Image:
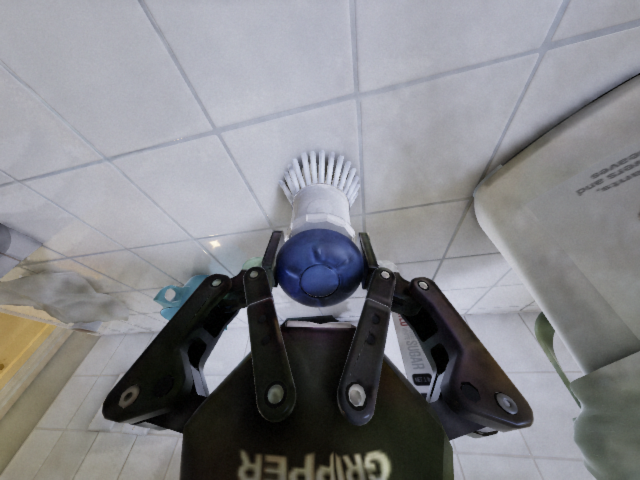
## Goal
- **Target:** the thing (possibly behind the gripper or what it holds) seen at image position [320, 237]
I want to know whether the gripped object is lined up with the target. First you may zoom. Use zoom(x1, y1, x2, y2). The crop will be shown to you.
zoom(260, 170, 430, 340)
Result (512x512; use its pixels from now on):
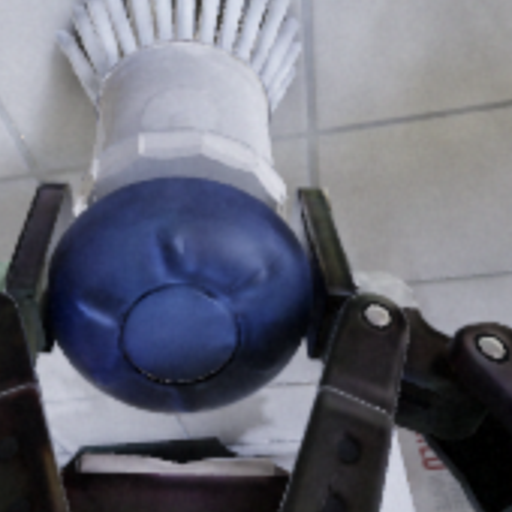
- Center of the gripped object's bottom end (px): (179, 299)
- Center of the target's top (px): (181, 204)
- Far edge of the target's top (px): (180, 264)
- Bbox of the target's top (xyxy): [79, 127, 281, 263]
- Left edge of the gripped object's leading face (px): (46, 297)
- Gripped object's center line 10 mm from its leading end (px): (178, 325)
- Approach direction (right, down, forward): [0.01, -0.75, 0.66]
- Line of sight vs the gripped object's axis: 33°
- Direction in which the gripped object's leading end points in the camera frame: [0.00, -0.41, 0.91]
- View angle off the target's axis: 48°
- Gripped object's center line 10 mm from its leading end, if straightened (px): (178, 339)
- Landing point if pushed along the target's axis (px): (180, 205)
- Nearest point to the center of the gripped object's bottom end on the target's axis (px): (179, 298)

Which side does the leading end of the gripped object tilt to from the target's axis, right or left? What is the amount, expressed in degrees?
0°

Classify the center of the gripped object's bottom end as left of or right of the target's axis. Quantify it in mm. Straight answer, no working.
0.2 mm left

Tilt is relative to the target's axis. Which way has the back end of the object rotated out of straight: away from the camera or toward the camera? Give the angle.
Toward the camera, 25°

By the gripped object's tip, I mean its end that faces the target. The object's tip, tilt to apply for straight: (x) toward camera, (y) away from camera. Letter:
x

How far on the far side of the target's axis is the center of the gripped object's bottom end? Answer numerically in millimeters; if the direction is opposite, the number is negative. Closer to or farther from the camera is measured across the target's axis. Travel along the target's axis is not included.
0.3
